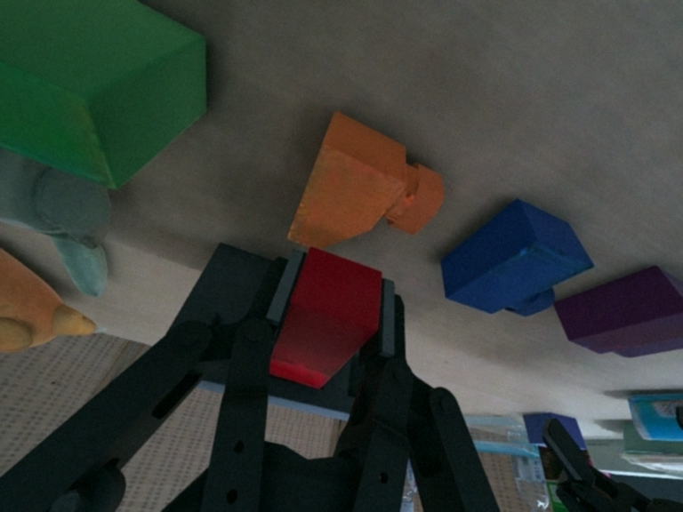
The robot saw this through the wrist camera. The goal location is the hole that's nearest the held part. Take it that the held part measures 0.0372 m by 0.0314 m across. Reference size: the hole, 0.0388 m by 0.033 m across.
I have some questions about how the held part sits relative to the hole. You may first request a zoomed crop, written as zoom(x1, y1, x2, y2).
zoom(220, 250, 390, 420)
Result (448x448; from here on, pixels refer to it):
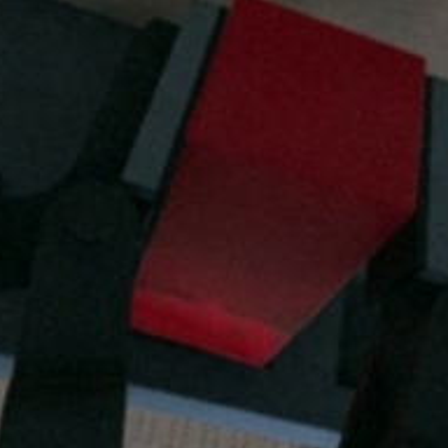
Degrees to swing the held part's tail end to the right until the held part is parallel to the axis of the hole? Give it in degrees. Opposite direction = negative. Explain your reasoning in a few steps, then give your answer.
Leading end at (210, 285)
50 mm back along its center line: (257, 204)
If it were straight, that would be at (273, 228)
The difference has a component of 17.4 px to the left
At about 4.59 px/mm, that's 17.4 / 4.59 = 3.8 mm
Its tail end leans asin(3.8 / 50) = 4° that way, so its leading end points to the right
=> 4
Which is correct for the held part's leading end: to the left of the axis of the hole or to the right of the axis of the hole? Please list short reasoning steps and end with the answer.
Leading end at (210, 285), hole at (215, 284)
Gap along the axis ≈ 2.5 mm
Pushed straight in, it lands at (207, 288)
Its miss has a component of 8.0 px to the left
Scale that way ≈ 3.66 px/mm
Offset = 8.0 / 3.66 = 2.2 mm
=> Left
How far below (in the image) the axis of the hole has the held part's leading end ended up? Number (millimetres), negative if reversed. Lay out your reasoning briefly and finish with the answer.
Leading end at (210, 285), hole at (215, 284)
Gap along the axis ≈ 2.5 mm
Pushed straight in, it lands at (207, 288)
Its miss has a component of 4.0 px toward the bottom of the picture
Scale that way ≈ 3.96 px/mm
Offset = 4.0 / 3.96 = 1.0 mm
=> 1.0
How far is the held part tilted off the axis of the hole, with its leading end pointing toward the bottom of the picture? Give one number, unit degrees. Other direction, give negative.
5
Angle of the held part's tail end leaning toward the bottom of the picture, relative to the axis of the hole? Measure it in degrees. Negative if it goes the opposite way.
-5
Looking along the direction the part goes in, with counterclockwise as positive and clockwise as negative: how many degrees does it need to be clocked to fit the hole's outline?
3°
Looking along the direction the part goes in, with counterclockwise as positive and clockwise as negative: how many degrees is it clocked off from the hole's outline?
-3°
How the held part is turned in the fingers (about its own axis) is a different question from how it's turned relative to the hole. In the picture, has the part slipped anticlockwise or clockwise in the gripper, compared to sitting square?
clockwise
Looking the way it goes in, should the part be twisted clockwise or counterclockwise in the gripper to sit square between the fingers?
It should be twisted counterclockwise in the gripper.
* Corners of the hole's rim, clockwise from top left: (163, 205), (292, 243), (271, 369), (125, 333)
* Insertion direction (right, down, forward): [-0.39, 0.54, 0.75]
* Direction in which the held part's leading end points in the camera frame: [-0.31, 0.63, 0.71]
